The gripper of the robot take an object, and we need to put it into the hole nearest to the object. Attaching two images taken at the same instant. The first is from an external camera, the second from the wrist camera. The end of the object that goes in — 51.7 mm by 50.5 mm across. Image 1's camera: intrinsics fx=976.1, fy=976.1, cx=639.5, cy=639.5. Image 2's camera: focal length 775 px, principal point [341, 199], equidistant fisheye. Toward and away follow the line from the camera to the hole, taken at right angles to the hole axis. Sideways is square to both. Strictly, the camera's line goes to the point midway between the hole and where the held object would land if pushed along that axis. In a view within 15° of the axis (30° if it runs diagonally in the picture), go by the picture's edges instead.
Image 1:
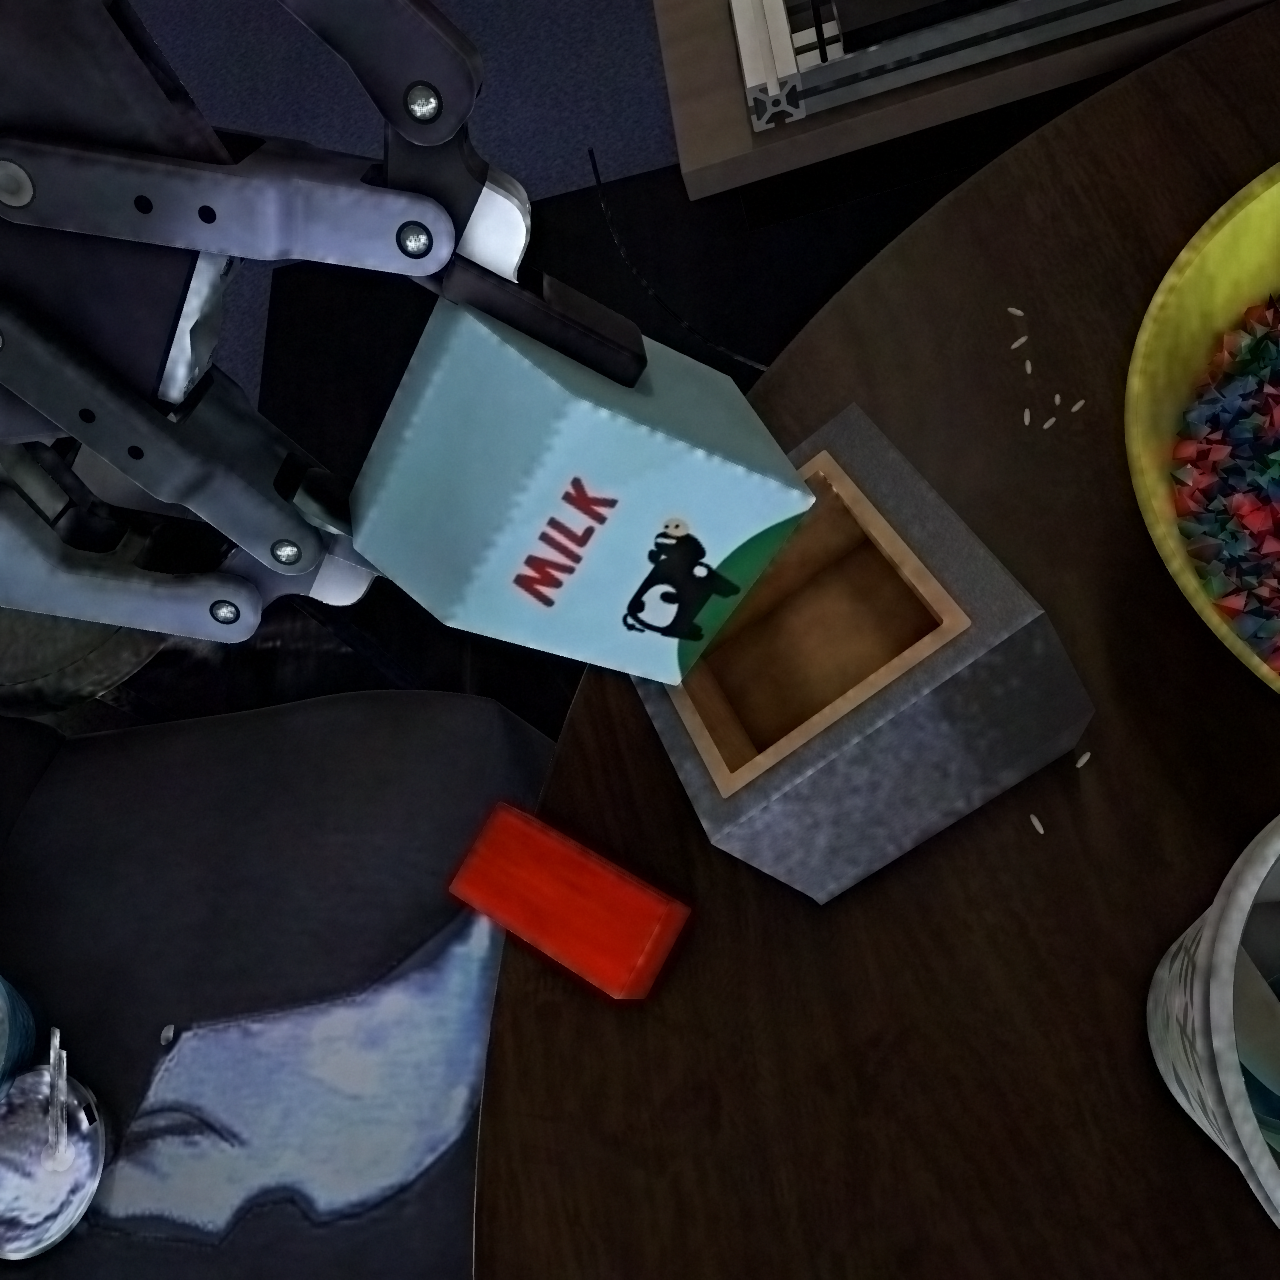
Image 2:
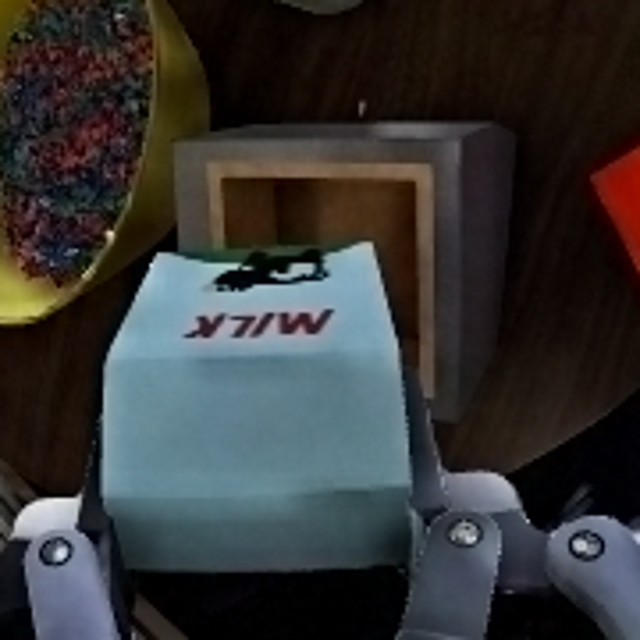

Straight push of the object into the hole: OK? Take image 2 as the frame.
No. Swing the object's rear end 23 degrees left and 7 degrees up in the image, pivoting on its leading end. Move the object 8.5 mm up in the image. Then slide it straight in.
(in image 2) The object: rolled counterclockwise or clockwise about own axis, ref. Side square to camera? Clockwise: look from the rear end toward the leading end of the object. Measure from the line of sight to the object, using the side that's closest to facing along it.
Counterclockwise
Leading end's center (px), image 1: [704, 528]
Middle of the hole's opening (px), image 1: [777, 614]
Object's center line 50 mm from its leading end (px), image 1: [499, 453]
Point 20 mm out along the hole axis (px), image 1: [738, 575]
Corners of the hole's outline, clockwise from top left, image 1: [641, 607], [820, 467], [944, 622], [729, 775]
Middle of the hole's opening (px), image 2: [318, 279]
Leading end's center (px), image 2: [271, 342]
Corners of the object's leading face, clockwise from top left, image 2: [156, 252], [373, 241], [377, 422], [181, 430]
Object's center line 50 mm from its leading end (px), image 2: [264, 461]
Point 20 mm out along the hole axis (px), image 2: [288, 299]
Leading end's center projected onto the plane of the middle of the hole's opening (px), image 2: [316, 308]
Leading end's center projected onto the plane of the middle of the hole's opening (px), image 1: [763, 588]
